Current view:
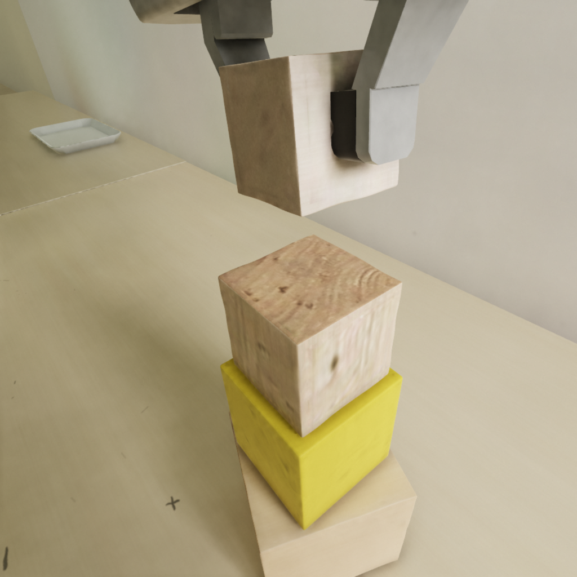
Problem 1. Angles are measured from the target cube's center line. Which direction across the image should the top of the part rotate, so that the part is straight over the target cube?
Right
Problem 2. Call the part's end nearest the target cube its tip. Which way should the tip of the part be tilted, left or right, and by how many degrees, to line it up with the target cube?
Left, 3 degrees
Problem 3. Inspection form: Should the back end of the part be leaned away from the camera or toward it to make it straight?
The back end should be leaned 7° toward the camera.
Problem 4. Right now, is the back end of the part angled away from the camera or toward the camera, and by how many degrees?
Away from the camera, 7 degrees
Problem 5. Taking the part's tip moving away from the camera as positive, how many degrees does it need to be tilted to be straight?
7°
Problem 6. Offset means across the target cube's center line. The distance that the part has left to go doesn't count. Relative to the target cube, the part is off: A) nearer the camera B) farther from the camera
B
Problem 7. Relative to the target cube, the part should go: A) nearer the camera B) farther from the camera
A
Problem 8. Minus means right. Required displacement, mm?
3.2 mm
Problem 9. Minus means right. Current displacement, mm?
-3.2 mm
